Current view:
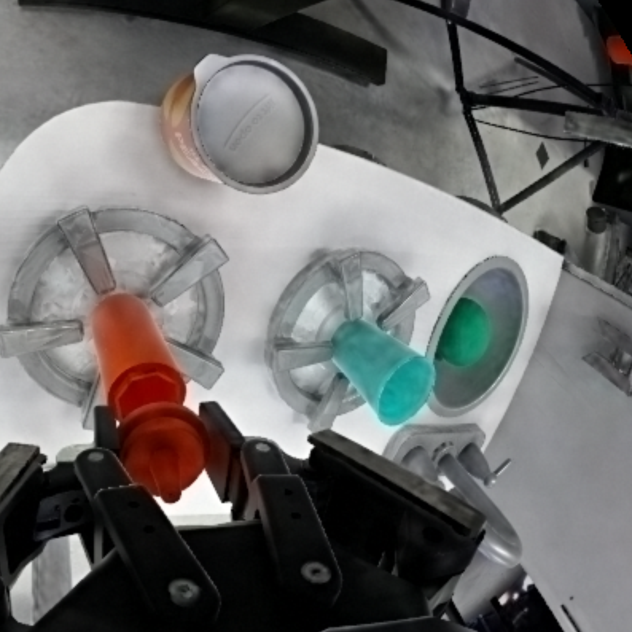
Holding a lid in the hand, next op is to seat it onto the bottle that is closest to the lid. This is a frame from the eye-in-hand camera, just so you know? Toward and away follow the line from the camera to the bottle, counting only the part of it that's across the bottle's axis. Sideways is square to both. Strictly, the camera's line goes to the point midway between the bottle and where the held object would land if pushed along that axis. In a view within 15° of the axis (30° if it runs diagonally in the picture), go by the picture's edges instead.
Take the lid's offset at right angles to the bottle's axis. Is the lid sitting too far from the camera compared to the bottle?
No
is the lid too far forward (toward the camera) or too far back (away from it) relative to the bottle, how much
too far forward, 4 mm
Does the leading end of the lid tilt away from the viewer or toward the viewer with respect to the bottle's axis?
Away
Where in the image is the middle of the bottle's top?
(149, 402)
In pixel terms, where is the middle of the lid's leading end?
(159, 446)
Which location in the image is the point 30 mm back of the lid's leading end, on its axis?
(174, 492)
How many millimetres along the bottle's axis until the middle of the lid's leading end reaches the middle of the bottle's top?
33 mm
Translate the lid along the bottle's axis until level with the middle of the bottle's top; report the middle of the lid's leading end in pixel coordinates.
(142, 396)
